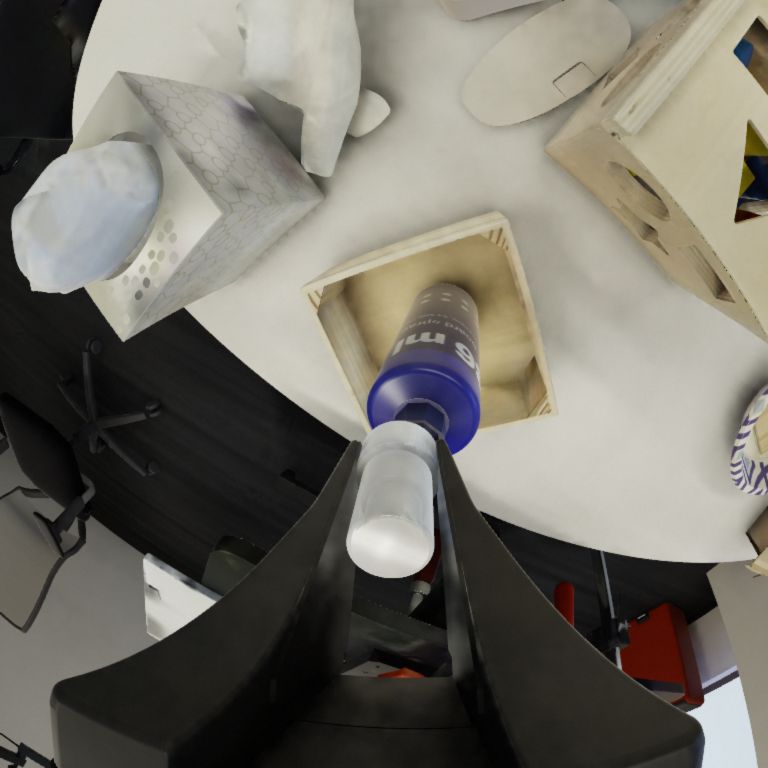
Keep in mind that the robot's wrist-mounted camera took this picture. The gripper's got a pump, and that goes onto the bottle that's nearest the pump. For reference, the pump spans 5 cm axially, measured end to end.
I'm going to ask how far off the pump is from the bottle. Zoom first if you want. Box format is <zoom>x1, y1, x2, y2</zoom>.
<zoom>260, 330, 530, 600</zoom>
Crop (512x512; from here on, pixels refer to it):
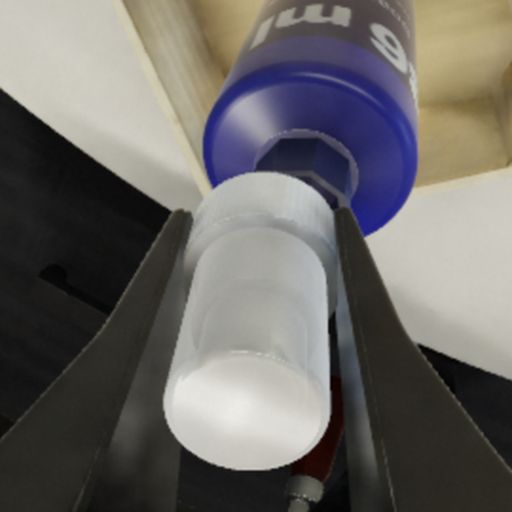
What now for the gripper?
Tilt the pump's tail end 5 degrees to the left and 13 degrees further from the camera, pivoting on its leading end. Move the pump 4.8 mm to the right and 4.9 mm further from the camera. Then push it straight on.
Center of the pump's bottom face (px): (264, 240)
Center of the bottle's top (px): (296, 213)
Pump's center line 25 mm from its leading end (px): (257, 312)
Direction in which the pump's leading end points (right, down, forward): [0.08, -0.29, 0.95]
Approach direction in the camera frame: [0.20, -0.47, 0.86]
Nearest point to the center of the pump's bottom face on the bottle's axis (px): (284, 265)
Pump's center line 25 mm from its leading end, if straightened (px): (238, 335)
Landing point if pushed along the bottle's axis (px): (278, 188)
